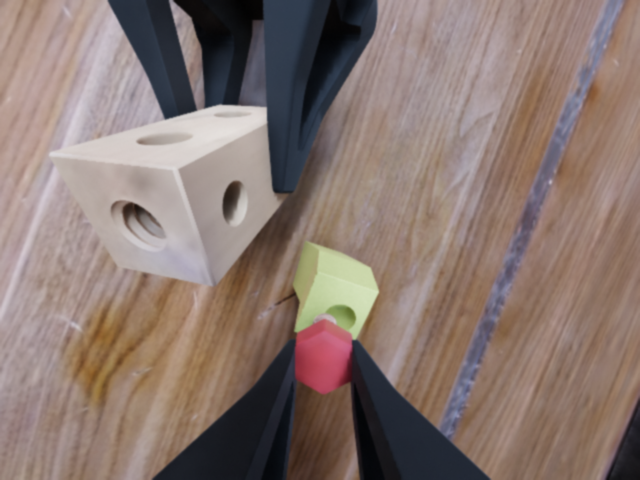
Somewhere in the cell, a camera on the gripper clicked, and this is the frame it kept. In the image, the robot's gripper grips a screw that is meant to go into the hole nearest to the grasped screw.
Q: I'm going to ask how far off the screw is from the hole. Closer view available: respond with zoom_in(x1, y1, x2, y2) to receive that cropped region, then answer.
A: zoom_in(270, 280, 410, 420)
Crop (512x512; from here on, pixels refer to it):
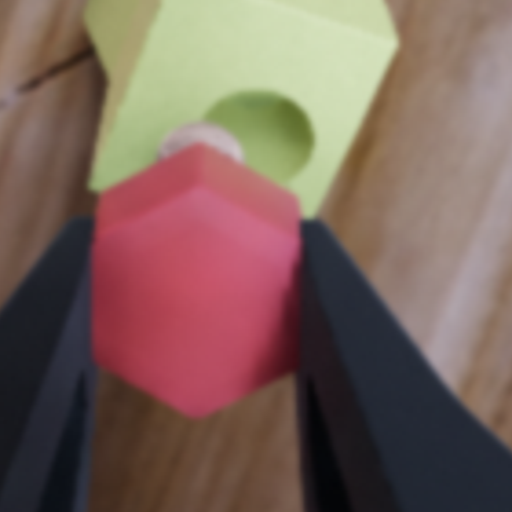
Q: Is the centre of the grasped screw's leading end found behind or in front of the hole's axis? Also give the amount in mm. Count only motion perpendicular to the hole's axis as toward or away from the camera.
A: 0.2 mm behind
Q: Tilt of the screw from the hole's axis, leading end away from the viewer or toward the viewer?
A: Away
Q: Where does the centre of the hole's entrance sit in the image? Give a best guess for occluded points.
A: [255, 140]
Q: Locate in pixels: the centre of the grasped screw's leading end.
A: [200, 161]
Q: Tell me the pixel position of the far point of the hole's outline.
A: [255, 189]
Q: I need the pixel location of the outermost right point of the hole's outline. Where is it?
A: [314, 140]
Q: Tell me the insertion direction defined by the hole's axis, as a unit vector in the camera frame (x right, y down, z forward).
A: [0.04, -0.32, 0.95]
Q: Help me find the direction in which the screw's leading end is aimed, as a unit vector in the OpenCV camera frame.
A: [0.03, -0.12, 0.99]
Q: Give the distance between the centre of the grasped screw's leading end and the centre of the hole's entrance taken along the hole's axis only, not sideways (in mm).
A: 4.4
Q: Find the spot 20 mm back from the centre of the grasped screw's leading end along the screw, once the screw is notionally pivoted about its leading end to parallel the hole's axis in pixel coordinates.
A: [197, 269]
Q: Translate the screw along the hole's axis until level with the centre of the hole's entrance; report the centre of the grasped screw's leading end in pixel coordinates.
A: [200, 141]
